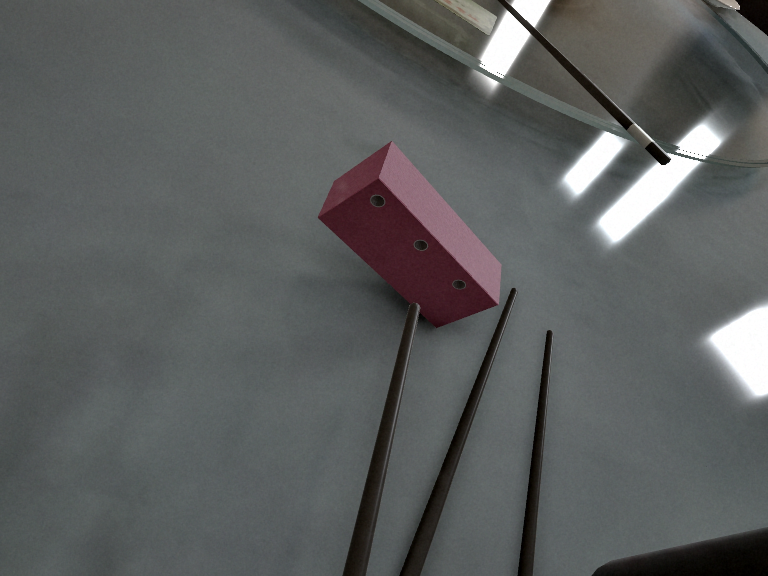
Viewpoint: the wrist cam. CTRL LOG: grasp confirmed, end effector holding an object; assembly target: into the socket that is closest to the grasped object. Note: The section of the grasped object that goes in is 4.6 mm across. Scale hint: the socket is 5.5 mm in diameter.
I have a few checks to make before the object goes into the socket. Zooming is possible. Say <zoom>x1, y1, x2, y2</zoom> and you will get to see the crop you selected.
<zoom>310, 180, 510, 380</zoom>
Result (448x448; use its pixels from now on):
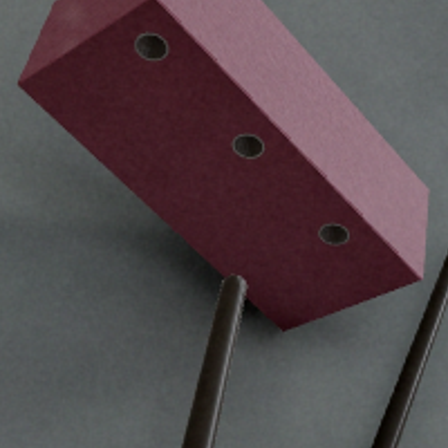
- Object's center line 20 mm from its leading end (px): (216, 365)
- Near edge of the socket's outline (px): (250, 135)
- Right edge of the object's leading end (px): (247, 283)
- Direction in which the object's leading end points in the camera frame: [0.20, -0.67, 0.71]
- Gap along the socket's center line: 3.45 cm
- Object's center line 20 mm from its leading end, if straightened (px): (216, 371)
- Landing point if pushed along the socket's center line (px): (263, 149)

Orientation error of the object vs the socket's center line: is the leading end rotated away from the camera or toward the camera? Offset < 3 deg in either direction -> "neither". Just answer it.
Away

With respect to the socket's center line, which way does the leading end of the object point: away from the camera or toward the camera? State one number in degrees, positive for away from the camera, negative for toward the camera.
4

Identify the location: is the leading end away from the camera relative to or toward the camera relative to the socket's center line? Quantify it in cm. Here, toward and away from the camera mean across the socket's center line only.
Away, 0.01 cm

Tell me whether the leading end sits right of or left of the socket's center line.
Right
